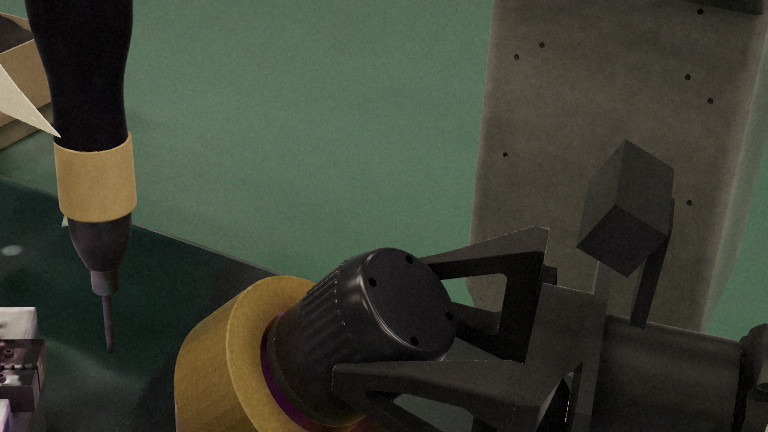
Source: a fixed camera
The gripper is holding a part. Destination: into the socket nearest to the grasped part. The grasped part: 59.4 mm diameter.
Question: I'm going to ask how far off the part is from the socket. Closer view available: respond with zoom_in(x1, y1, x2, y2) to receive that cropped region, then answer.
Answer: zoom_in(220, 182, 470, 432)
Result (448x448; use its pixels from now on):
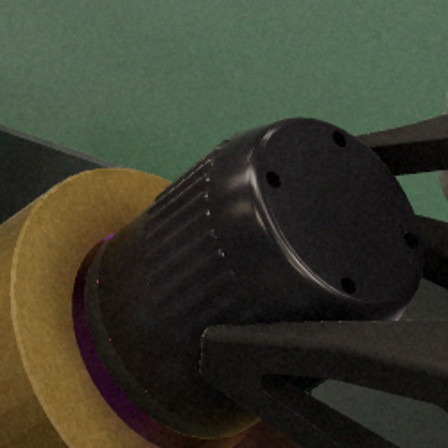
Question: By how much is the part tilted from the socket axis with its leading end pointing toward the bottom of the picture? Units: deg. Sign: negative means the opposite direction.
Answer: 3
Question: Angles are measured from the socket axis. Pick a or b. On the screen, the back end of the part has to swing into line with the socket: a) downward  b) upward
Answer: a
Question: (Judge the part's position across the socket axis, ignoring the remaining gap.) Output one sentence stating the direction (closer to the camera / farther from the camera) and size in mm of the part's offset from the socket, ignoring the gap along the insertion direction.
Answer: The part is 1.2 mm farther from the camera.
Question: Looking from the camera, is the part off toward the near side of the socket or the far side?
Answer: Far side
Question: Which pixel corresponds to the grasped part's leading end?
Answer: [177, 333]
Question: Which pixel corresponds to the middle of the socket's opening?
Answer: [170, 340]
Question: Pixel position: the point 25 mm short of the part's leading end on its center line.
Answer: [239, 287]
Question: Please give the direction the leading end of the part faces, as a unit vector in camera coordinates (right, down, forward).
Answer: [-0.62, 0.51, 0.59]
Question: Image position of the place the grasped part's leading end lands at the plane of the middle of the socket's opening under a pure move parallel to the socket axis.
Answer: [172, 336]
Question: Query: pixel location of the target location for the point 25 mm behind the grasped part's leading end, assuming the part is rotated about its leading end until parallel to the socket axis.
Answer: [243, 292]
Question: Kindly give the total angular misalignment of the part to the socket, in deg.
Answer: 3
